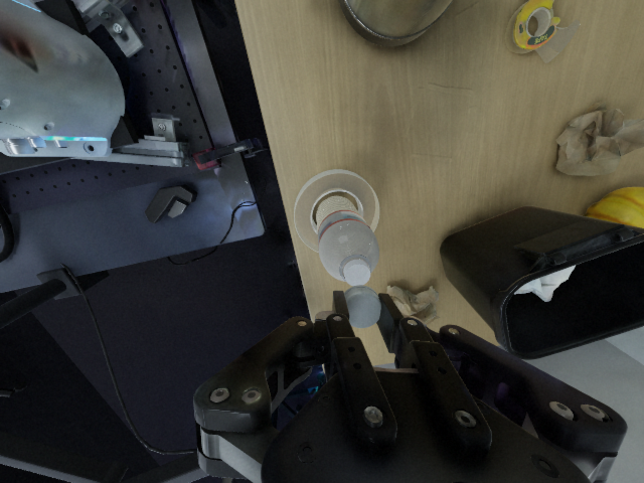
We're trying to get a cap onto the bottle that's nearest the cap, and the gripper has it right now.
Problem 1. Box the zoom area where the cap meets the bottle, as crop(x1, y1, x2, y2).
crop(290, 240, 400, 350)
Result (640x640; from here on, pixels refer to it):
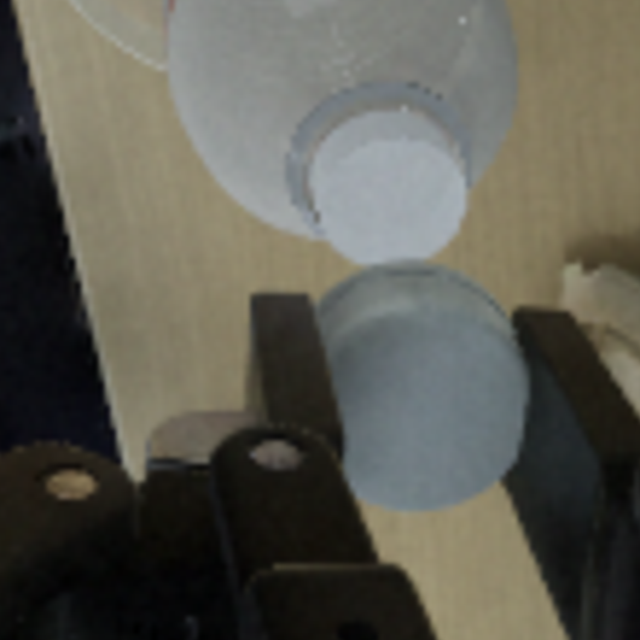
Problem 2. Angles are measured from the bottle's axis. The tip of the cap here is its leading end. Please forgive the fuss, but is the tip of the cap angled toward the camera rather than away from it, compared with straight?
No
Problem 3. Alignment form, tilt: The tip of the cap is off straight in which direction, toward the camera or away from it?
The tip is off straight by 10° away from the camera.
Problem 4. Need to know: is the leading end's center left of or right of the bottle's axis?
left
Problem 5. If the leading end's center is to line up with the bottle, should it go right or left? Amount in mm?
right, 5.2 mm
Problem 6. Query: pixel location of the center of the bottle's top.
[392, 205]
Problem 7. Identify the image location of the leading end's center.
[405, 365]
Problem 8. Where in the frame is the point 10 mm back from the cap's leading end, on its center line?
[417, 406]
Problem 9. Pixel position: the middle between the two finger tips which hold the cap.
[405, 372]
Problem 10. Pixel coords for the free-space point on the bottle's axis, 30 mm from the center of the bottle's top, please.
[436, 329]
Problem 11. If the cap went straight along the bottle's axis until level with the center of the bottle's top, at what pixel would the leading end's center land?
[360, 218]
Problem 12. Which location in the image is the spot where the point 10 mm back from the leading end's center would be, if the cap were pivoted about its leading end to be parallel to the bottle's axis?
[422, 419]
